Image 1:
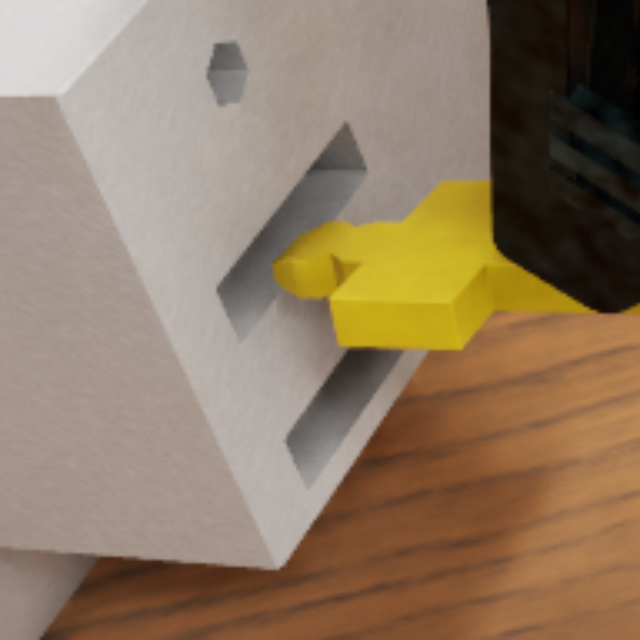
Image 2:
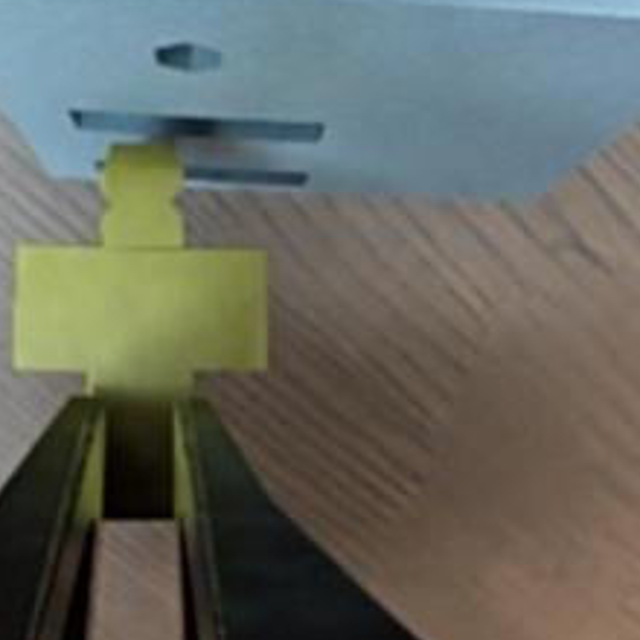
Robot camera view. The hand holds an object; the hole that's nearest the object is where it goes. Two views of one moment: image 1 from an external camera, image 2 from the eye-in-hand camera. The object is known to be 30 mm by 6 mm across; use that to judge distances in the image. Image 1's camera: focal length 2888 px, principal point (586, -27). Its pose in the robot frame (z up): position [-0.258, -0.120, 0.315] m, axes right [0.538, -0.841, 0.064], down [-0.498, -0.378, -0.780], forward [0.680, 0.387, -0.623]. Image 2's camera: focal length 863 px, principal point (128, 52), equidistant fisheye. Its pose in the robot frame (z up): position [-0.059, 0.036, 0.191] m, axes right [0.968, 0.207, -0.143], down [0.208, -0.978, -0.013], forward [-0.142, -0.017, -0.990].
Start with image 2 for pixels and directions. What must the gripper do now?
Tilt the object's rear end 5 degrees left and 3 degrees closer to the camera, pivoting on its leading end. Turn it 12 degrees counterclockwise, as seen from its rear end. Move the object 6.7 mm right. Then slide it straight in.
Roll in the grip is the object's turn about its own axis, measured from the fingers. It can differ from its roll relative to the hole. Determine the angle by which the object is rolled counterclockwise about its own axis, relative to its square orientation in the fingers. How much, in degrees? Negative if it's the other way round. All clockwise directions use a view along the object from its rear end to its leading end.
-7
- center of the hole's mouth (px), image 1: (295, 228)
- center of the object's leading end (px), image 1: (287, 259)
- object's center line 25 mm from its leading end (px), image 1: (486, 262)
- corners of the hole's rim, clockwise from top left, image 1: (347, 119), (369, 173), (240, 344), (215, 288)
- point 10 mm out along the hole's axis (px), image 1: (367, 229)
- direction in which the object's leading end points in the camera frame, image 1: [-0.92, 0.02, 0.40]
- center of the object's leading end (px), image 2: (141, 145)
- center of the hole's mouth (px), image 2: (196, 127)
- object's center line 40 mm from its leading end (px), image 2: (138, 469)
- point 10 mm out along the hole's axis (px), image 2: (189, 204)
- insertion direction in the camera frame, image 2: [0.10, -0.91, 0.39]
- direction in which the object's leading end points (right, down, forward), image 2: [0.01, -0.94, 0.34]
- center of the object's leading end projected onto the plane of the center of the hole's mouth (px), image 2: (143, 122)
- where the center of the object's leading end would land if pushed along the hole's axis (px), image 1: (265, 258)
